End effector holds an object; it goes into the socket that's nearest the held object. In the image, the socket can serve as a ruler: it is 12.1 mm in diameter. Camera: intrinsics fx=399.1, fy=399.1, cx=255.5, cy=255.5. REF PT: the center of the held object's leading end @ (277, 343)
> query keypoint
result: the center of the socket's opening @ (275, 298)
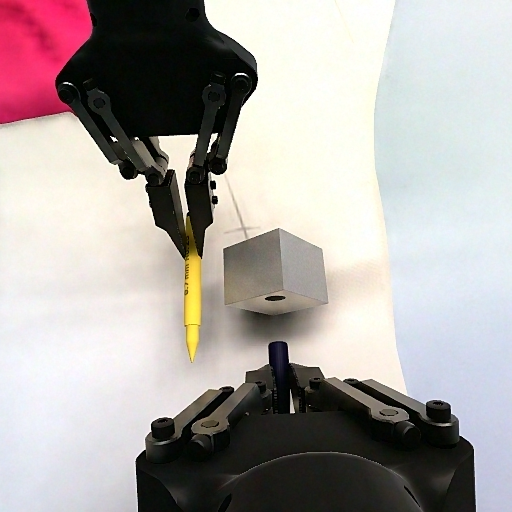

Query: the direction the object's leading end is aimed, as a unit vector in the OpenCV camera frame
[-0.04, -0.87, 0.49]
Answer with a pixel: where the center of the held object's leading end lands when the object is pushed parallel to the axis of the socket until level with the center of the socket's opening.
(274, 299)
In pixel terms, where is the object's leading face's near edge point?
(277, 340)
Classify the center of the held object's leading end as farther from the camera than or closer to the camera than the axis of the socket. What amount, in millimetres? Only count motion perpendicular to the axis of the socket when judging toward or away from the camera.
Unclear from this view: probably between 5.0 mm closer and 5.0 mm farther. I'd look again from closer, or from another side.
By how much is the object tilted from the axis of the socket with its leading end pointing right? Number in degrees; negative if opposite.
0
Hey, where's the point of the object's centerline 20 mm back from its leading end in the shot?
(280, 380)
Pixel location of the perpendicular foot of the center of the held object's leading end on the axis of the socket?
(278, 343)
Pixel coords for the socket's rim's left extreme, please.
(264, 298)
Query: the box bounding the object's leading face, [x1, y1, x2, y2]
[267, 340, 287, 346]
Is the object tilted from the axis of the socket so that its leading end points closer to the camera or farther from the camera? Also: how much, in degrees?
9° farther
